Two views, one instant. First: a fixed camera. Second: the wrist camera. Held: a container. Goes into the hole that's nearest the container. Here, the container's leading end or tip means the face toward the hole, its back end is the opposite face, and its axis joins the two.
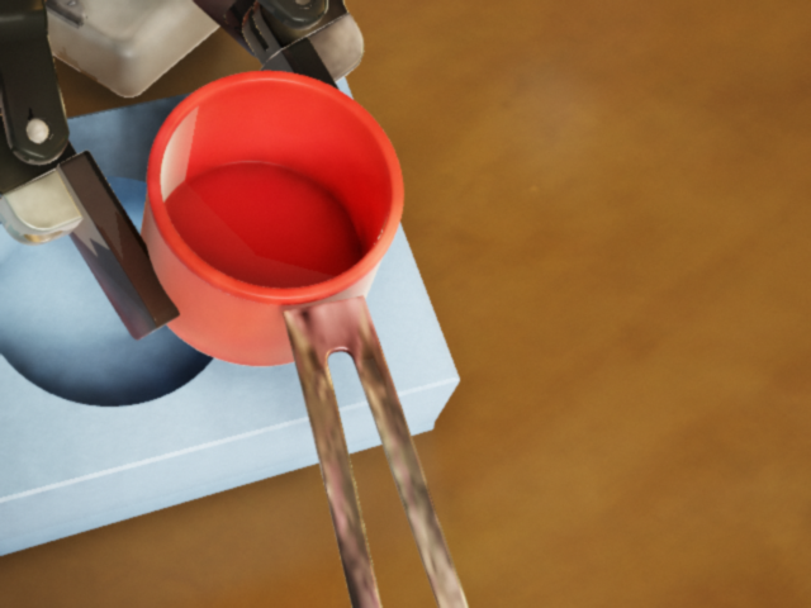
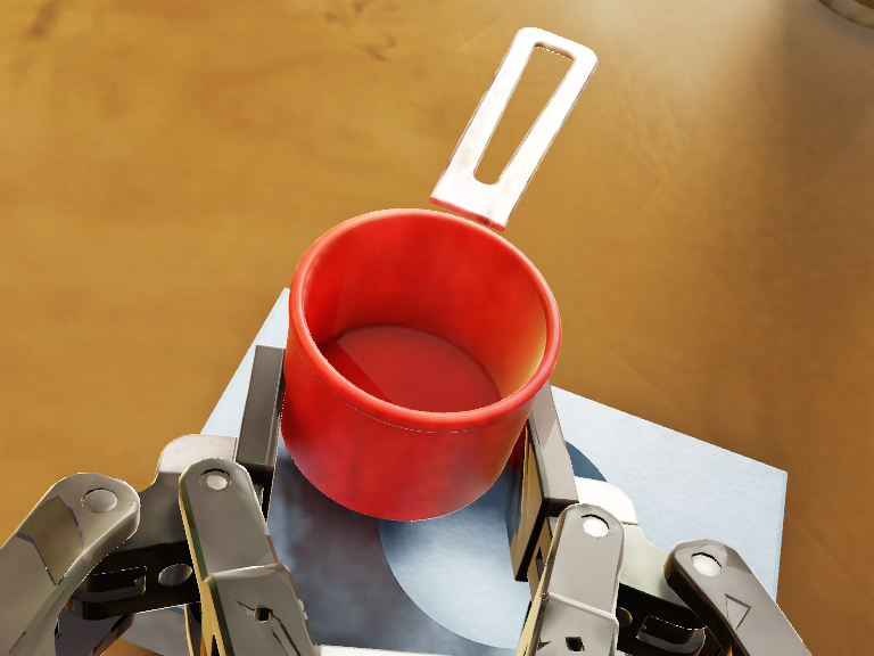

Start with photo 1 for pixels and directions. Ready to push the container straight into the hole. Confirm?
No. Shift the container 29 mm left and 7 mm closer to the camera. Then push it straight in.
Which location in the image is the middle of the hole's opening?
(109,288)
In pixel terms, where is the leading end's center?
(255,259)
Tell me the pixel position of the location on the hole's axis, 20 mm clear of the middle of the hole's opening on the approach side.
(114,247)
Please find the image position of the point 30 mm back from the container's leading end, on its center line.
(273,195)
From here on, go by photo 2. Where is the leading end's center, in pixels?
(397,415)
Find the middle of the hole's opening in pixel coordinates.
(504,523)
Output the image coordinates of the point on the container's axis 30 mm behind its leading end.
(422,327)
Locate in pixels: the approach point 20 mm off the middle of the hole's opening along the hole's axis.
(528,476)
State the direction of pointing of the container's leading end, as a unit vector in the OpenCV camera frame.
[-0.19, 0.61, 0.77]
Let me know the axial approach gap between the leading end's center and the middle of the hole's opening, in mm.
14 mm
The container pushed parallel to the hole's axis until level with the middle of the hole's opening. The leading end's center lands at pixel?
(388,449)
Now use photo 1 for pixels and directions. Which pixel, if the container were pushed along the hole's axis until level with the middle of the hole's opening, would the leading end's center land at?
(247,286)
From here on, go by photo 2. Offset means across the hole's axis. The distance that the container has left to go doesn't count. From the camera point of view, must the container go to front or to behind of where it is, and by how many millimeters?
To front, 7 mm
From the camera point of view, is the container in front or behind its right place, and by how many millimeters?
Behind, 7 mm
